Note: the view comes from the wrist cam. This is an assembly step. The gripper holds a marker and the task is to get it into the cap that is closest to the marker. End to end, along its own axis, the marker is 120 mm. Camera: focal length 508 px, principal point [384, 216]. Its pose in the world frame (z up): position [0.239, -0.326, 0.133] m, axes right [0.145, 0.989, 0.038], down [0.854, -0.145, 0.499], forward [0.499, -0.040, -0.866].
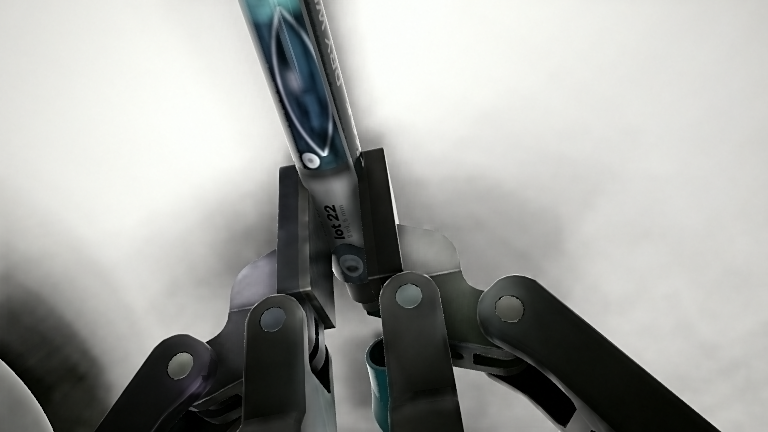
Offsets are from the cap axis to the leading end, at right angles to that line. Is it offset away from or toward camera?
Away
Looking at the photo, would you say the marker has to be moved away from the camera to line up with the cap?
No
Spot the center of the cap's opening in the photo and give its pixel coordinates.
[389, 351]
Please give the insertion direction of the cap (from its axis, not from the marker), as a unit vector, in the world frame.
[1.00, 0.09, 0.02]
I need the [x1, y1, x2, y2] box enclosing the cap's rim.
[369, 336, 409, 367]
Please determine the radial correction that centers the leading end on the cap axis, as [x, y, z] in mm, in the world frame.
[0.0, -0.1, 2.4]
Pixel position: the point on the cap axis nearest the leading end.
[378, 319]
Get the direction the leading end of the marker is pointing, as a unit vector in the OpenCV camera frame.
[0.18, 0.75, 0.64]
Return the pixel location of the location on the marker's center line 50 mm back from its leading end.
[342, 193]
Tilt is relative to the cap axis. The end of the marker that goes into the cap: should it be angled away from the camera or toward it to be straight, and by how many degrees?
Toward the camera, 12°
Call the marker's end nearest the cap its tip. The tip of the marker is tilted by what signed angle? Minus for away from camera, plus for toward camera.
-12°
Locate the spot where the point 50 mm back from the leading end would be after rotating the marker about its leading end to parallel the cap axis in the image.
[335, 176]
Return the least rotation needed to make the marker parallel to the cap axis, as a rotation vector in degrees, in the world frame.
[1, -12, 3]
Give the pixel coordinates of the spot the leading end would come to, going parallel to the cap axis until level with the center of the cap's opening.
[389, 346]
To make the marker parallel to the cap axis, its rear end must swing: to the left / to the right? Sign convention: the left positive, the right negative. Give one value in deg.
1
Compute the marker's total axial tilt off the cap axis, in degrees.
12 degrees
